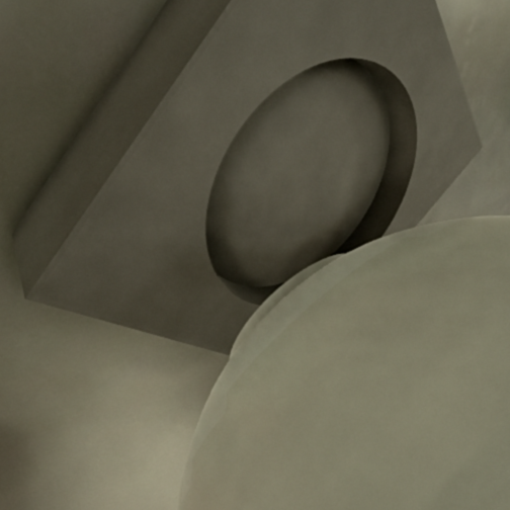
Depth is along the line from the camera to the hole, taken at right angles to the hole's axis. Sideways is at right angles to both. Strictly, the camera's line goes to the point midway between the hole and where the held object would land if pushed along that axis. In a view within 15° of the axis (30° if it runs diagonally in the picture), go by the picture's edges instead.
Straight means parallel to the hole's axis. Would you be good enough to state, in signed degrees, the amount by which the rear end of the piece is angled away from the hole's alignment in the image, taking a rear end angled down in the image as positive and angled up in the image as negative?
+3°
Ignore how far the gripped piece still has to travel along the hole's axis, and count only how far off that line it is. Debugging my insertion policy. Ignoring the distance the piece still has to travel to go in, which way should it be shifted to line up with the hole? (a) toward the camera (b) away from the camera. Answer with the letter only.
b
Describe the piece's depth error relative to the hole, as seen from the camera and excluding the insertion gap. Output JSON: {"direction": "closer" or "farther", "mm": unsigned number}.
{"direction": "closer", "mm": 2.3}
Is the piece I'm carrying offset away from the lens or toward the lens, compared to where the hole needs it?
It's offset toward the lens.
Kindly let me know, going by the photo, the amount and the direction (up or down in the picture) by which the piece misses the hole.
Down, 31.6 mm
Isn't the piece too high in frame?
No
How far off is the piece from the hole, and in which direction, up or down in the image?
31.6 mm down
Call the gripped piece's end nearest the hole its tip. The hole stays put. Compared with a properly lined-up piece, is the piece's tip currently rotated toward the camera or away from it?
The tip is rotated 11° toward the camera.
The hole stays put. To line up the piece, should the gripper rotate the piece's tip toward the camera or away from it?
Rotate the tip 11° away from the camera.
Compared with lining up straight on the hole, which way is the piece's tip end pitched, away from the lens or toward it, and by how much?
Toward the lens, 11°
